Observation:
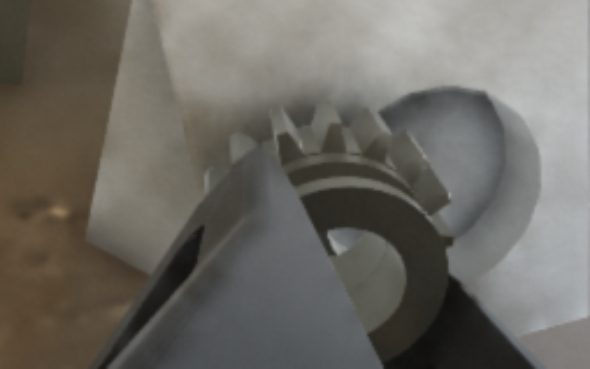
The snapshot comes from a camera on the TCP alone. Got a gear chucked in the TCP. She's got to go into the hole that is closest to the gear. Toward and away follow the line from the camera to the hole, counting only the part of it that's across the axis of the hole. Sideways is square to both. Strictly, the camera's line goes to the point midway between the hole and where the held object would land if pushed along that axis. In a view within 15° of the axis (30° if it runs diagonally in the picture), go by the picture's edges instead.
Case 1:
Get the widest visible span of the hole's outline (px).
229

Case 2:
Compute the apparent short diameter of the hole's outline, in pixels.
192

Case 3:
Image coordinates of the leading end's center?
[317, 211]

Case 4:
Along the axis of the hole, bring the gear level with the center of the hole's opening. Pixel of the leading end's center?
[314, 205]

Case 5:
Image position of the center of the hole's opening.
[435, 197]

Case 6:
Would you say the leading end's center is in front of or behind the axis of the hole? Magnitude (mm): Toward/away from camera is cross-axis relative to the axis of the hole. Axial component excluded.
12.6 mm in front

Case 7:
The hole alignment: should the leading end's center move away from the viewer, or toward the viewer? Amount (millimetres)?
12.6 mm away

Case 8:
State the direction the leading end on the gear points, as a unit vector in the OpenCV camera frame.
[-0.12, -0.39, 0.91]

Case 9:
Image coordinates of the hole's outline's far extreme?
[487, 272]

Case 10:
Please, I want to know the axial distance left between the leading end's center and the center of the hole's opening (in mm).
2.3
